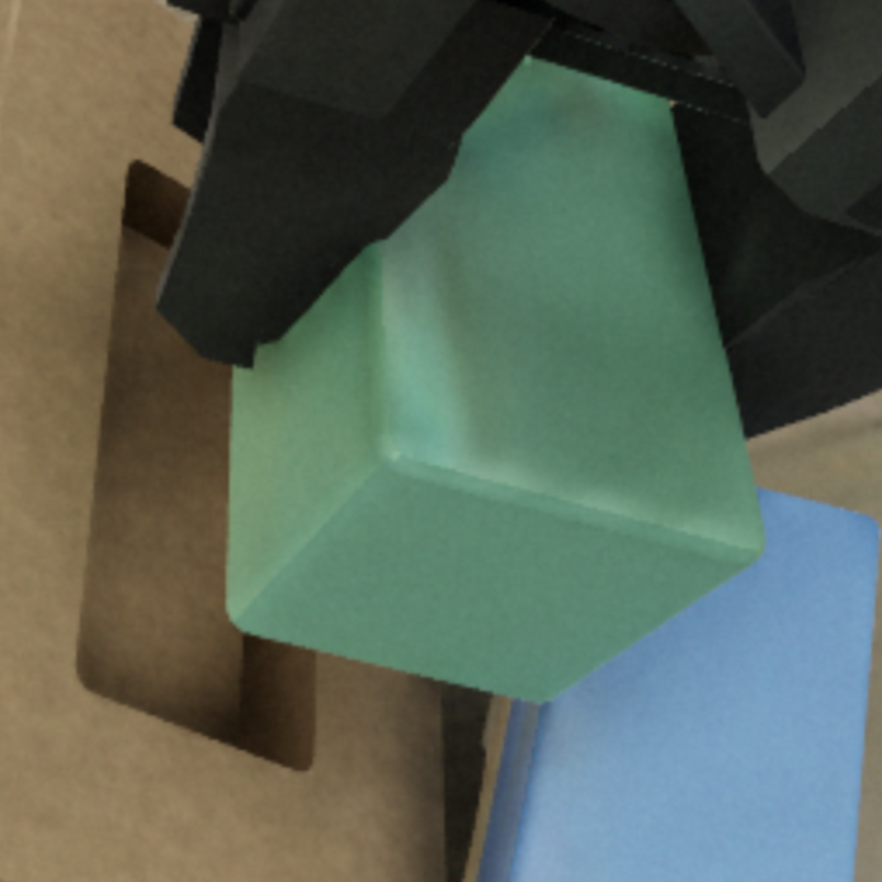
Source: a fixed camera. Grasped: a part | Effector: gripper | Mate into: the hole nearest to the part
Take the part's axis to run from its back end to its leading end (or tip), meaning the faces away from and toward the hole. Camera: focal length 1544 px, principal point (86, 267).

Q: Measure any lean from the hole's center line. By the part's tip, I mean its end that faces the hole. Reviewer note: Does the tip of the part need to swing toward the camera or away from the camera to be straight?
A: The tip needs to swing 14.9° toward the camera.
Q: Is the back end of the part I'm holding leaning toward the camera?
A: Yes.
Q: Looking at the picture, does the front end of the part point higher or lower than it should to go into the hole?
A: lower
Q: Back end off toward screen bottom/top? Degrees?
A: Toward screen top, 17.7°
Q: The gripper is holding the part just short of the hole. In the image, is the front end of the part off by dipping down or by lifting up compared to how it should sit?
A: down
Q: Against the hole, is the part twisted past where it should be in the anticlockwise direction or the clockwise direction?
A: clockwise
